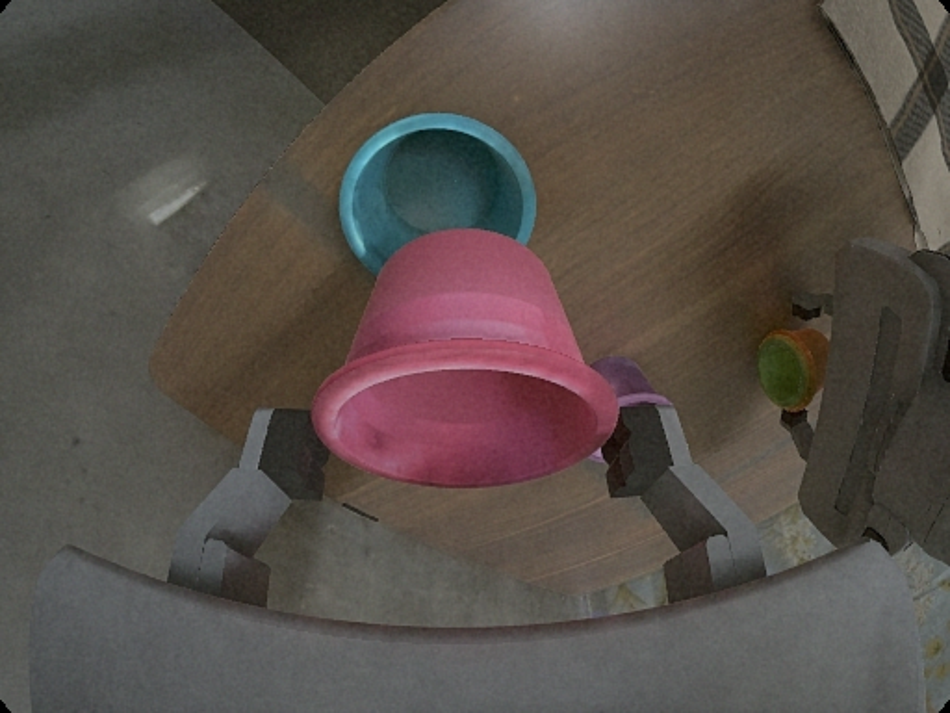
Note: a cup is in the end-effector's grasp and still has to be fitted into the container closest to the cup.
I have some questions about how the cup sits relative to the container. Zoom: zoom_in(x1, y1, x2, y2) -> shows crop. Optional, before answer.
zoom_in(90, 0, 650, 560)
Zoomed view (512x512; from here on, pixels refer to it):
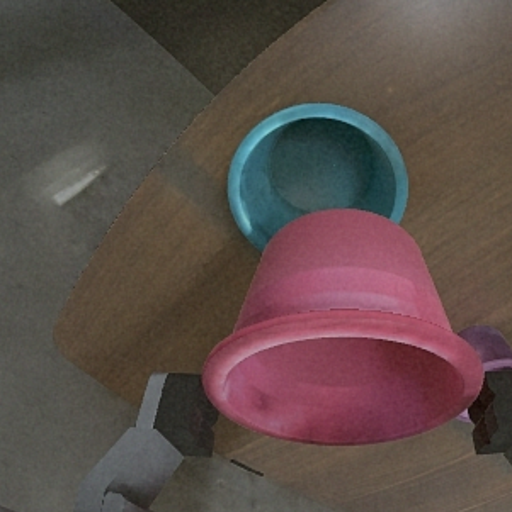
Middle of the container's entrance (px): (316, 194)
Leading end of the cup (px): (341, 272)
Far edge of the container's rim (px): (314, 262)
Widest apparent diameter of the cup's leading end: 161 px
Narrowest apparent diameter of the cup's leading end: 114 px
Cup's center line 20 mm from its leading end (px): (342, 321)
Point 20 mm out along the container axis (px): (313, 213)
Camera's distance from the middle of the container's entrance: 15.3 cm
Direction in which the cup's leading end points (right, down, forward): [-0.02, -0.81, 0.59]
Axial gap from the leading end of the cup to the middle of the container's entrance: 42 mm
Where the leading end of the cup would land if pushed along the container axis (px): (340, 219)

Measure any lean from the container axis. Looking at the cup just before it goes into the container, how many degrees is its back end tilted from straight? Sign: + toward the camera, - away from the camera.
-13°

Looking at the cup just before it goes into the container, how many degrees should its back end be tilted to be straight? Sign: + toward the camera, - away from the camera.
+13°

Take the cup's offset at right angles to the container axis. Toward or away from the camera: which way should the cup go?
Toward the camera

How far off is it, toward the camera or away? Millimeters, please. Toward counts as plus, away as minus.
-11 mm
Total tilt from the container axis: 13°
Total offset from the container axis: 15 mm
